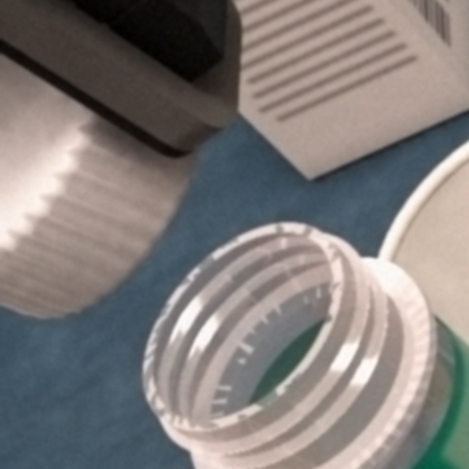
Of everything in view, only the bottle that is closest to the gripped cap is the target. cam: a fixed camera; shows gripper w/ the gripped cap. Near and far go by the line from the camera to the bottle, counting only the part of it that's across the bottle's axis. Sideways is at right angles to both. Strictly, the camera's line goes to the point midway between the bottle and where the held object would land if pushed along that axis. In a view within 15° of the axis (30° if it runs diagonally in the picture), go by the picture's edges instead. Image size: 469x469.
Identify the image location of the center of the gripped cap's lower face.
(100, 166)

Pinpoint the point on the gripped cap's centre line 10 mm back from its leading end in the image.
(25, 131)

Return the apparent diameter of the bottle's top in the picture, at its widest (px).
246 px

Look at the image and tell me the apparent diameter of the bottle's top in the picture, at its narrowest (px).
152 px

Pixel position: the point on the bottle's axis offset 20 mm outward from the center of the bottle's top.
(137, 235)

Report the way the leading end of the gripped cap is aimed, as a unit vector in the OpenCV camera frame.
[0.59, 0.35, 0.72]

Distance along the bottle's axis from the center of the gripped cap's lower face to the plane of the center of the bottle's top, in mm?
31.6 mm

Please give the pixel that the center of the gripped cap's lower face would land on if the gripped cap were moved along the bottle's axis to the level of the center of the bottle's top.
(267, 311)

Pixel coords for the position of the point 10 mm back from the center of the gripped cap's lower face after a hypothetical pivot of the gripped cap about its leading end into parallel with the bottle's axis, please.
(40, 113)

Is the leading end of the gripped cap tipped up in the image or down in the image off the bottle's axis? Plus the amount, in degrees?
up, 14.1°

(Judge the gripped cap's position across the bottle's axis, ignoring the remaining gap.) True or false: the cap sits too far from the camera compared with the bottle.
False

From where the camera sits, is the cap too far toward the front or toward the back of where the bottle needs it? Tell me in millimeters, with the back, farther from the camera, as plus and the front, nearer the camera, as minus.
-2.3 mm

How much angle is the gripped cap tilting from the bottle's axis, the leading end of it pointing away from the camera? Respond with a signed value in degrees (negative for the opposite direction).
-1.3

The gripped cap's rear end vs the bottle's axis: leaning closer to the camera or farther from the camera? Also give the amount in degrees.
farther, 1.3°
